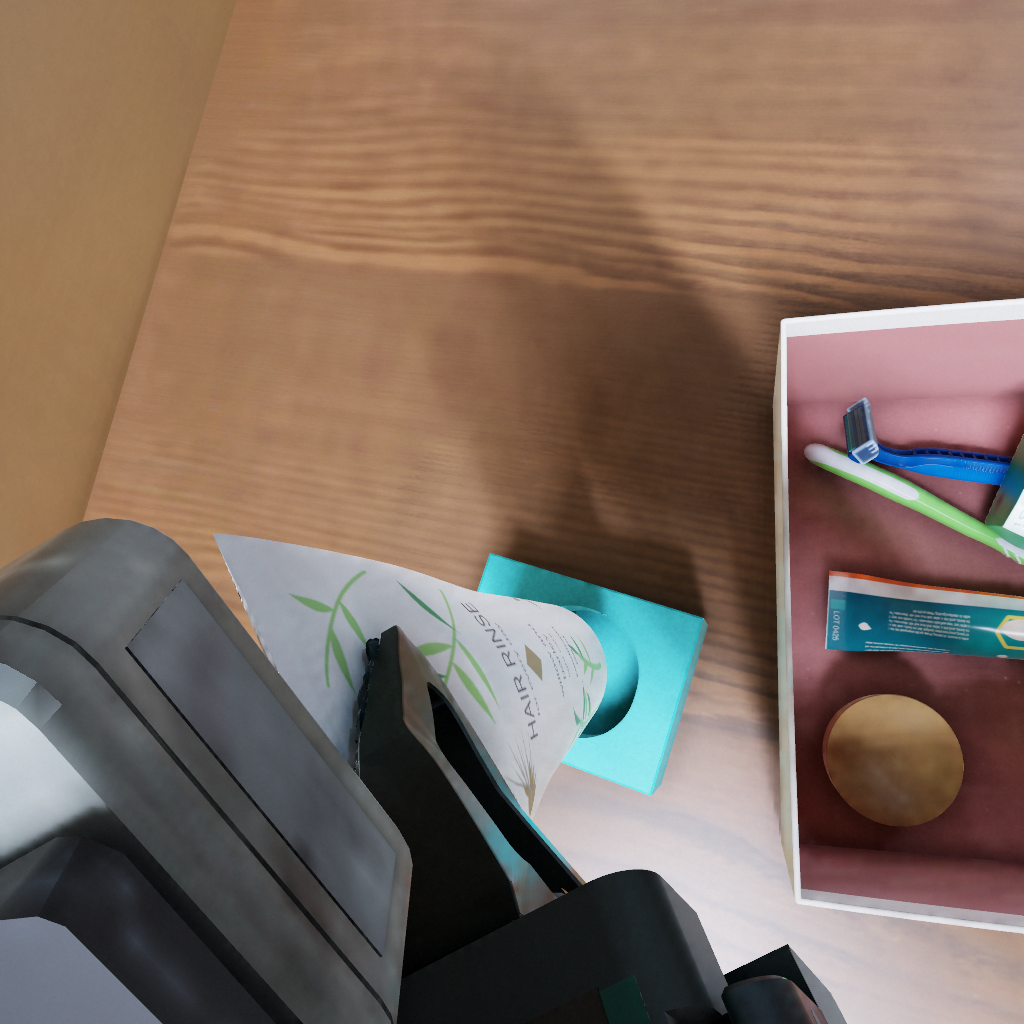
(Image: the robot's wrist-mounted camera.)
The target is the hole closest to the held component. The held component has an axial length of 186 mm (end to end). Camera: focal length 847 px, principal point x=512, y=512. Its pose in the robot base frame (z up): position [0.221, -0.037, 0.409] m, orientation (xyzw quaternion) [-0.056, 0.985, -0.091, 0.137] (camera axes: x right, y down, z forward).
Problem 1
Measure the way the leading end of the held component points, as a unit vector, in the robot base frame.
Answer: [0.05, -0.07, -1.00]
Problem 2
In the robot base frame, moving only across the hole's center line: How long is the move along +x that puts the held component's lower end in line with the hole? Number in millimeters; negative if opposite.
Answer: -7
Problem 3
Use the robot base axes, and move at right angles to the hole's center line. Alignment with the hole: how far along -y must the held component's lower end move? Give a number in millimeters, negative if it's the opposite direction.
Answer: 2
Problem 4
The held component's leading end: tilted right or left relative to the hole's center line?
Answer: left
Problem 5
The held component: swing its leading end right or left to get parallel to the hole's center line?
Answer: right
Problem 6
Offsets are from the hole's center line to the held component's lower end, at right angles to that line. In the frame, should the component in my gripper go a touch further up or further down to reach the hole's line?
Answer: up
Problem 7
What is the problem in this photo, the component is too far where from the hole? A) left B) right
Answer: A
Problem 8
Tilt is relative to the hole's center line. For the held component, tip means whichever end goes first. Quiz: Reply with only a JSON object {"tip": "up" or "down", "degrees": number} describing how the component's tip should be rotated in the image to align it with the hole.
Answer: {"tip": "down", "degrees": 4.6}
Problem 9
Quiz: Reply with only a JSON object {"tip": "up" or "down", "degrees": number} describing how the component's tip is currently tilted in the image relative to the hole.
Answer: {"tip": "up", "degrees": 4.6}
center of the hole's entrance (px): x=575, y=670
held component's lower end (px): x=540, y=671
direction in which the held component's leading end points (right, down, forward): [0.22, 0.12, 0.97]
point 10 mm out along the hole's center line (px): x=570, y=670
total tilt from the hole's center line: 5.2 degrees
